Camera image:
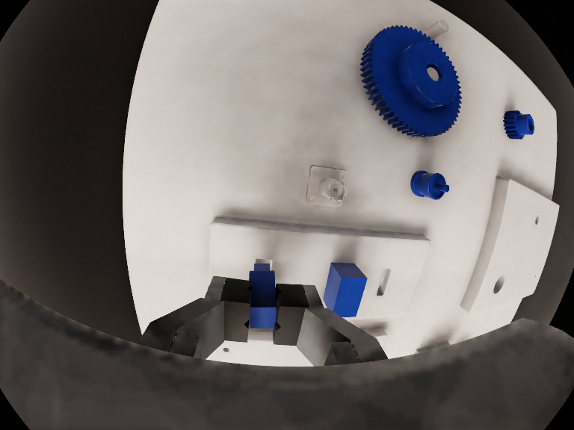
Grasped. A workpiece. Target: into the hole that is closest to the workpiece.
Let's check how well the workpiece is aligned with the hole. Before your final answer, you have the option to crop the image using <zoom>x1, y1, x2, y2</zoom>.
<zoom>200, 230, 320, 350</zoom>
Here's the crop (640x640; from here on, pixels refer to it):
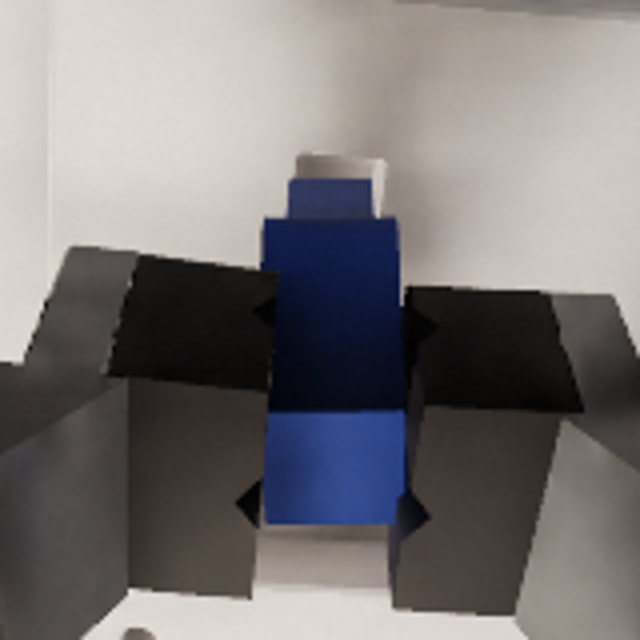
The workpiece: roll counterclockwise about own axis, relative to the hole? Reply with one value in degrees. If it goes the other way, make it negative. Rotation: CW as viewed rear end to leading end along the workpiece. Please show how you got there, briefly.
Across its leading end, its midline runs from (291, 276) to (372, 276)
Matched to the hole, that would run from (291, 272) to (372, 279)
So it's rolled about 5° counterclockwise
So: +5
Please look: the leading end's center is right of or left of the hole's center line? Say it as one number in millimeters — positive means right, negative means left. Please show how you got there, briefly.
Leading end at (331, 276), hole at (331, 256)
Gap along the axis ≈ 6.3 mm
Pushed straight in, it lands at (331, 240)
Its miss has a component of 0.2 px left
Scale that way ≈ 11.49 px/mm
Offset = 0.2 / 11.49 = 0.0 mm
So: 0.0
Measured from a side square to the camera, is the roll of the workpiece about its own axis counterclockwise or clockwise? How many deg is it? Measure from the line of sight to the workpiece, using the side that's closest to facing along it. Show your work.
Across its leading end, its midline runs from (291, 276) to (372, 276)
Square to the camera, that would run from (291, 275) to (372, 276)
So it's rolled about 1° counterclockwise
So: counterclockwise, 1°
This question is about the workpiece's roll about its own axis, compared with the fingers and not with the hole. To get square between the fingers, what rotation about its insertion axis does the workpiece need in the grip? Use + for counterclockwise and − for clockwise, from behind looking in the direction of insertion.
-6°
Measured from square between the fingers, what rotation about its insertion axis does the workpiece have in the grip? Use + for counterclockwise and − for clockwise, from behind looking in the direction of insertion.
6°
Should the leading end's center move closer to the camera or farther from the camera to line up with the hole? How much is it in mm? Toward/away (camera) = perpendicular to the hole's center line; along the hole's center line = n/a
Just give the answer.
farther, 1.6 mm
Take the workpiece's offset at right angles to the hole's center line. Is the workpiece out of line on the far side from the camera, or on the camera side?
On the camera side, 1.6 mm.
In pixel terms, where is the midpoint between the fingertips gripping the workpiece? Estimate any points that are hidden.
(333, 344)
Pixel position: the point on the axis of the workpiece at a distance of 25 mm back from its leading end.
(333, 462)
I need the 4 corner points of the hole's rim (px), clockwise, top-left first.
(296, 152), (386, 160), (364, 351), (281, 345)
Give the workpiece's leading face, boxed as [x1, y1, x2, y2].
[288, 177, 372, 366]
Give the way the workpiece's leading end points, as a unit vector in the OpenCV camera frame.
[-0.10, -0.23, 0.97]
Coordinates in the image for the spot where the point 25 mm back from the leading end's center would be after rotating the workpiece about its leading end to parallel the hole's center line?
(336, 462)
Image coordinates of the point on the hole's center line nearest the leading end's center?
(332, 292)
